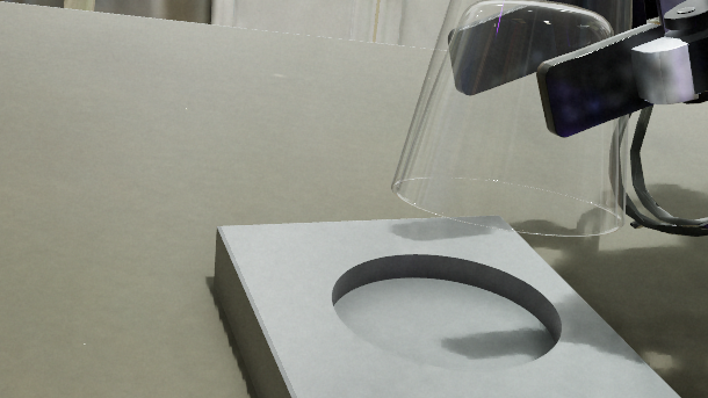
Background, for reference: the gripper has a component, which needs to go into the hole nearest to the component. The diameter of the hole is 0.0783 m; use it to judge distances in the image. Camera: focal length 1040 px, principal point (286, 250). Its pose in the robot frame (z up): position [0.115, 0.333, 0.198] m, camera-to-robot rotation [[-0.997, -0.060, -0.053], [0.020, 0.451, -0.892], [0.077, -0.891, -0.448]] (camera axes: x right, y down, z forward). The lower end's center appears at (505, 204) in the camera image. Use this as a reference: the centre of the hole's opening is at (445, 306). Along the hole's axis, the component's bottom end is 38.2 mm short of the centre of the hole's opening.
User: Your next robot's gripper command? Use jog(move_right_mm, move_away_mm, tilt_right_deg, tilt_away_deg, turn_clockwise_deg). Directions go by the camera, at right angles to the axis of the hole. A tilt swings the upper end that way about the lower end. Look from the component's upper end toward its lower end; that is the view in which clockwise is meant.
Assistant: jog(-13.5, -6.5, 0, -11, 0)
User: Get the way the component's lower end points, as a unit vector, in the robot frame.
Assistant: [0.04, 0.18, -0.98]
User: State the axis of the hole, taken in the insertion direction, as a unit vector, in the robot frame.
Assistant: [0.00, 0.00, -1.00]
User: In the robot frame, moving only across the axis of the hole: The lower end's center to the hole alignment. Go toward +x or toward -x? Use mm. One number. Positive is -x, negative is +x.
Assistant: -14.7
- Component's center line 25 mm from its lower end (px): (518, 129)
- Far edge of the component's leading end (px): (507, 182)
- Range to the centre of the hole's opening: 36.1 cm
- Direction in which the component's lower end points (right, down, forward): [-0.11, 0.95, 0.28]
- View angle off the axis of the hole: 61.4°
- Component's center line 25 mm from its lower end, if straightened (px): (518, 132)
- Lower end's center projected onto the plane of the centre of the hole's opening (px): (486, 304)
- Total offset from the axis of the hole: 15.0 mm
